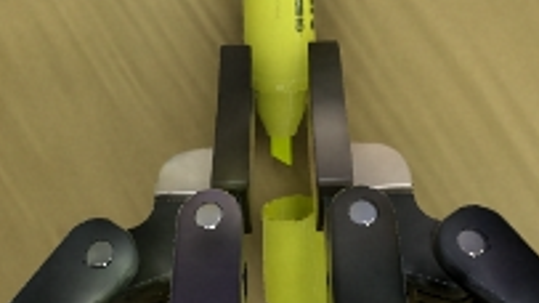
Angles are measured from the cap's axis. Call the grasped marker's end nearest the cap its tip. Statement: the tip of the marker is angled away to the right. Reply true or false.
false
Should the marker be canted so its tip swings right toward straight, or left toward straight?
Right
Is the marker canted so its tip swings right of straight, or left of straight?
Left
